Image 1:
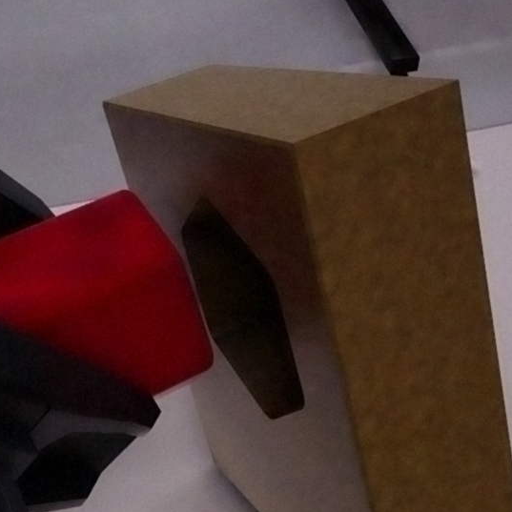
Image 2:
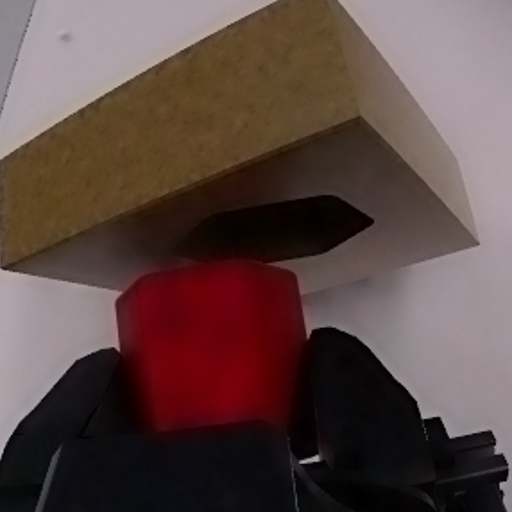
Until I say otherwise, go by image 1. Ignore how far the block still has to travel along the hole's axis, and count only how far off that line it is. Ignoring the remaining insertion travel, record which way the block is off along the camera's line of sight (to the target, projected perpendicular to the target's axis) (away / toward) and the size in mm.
Away, 15.1 mm
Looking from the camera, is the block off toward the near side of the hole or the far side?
Far side
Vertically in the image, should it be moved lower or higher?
Lower
